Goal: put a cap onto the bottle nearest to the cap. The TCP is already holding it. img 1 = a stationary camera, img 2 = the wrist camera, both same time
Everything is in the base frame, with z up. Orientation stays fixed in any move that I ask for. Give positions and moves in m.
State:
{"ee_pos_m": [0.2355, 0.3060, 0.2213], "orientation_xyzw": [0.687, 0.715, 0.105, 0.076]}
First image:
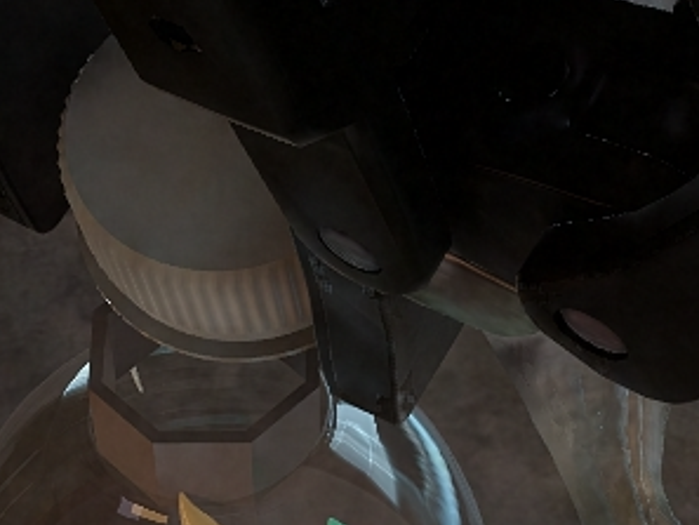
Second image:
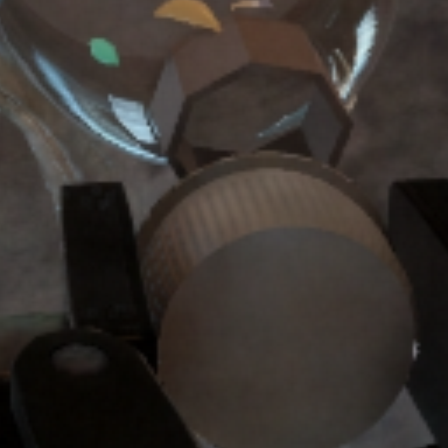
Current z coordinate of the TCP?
0.2213 m
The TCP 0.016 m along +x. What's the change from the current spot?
[0.0160, 0.0000, 0.0000]
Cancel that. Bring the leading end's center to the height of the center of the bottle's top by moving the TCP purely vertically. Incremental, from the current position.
[0.0000, 0.0000, -0.0245]
